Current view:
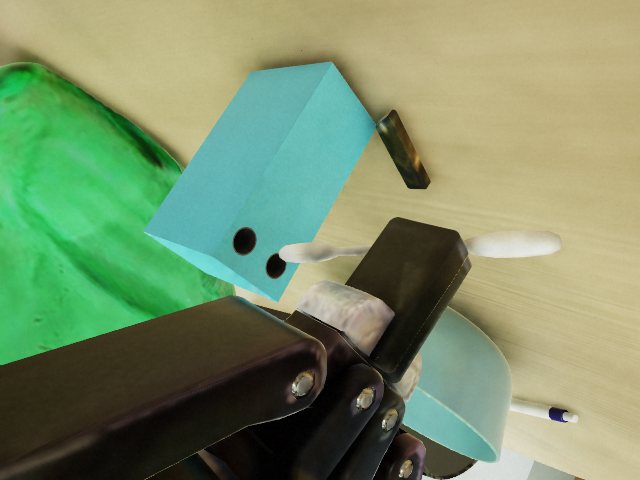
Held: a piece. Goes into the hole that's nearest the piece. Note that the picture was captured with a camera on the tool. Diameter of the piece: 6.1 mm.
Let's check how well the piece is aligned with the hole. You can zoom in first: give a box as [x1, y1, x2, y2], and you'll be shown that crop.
[160, 150, 390, 380]
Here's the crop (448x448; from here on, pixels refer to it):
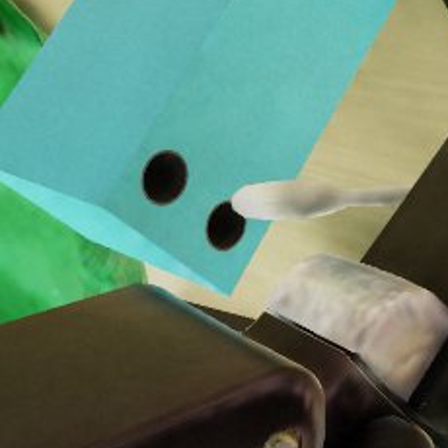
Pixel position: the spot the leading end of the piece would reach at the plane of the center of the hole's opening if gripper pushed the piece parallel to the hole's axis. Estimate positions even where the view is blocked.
[139, 173]
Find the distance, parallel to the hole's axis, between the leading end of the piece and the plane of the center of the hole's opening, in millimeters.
28.0 mm
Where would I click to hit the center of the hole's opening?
[165, 177]
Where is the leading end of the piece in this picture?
[235, 202]
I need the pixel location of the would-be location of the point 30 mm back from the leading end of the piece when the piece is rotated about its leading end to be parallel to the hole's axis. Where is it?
[369, 242]
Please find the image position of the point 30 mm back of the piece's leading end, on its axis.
[391, 195]
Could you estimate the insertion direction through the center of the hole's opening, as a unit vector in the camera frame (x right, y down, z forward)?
[-0.69, -0.17, 0.70]
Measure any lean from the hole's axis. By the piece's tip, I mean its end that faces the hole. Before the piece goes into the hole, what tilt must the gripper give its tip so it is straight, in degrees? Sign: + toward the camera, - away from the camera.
-6°
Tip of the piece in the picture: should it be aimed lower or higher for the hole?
higher
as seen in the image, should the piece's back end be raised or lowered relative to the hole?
it should be lowered.
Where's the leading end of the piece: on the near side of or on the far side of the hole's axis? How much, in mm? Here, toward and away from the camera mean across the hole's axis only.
Near side, 6.0 mm
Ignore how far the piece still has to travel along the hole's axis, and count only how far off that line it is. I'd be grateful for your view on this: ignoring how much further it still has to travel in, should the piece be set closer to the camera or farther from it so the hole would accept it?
farther
